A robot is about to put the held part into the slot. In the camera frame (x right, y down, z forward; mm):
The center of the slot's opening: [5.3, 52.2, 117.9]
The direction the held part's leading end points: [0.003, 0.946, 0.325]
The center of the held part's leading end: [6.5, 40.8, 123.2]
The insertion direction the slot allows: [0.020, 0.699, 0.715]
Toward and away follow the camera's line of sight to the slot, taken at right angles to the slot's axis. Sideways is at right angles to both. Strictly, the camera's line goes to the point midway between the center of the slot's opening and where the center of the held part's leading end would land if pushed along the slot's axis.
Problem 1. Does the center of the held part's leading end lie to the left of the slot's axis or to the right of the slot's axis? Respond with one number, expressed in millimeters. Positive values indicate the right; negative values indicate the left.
+0.5
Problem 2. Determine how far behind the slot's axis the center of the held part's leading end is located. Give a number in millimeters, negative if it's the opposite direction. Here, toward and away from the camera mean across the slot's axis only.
+11.9
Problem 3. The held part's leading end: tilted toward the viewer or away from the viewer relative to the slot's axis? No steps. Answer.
Toward
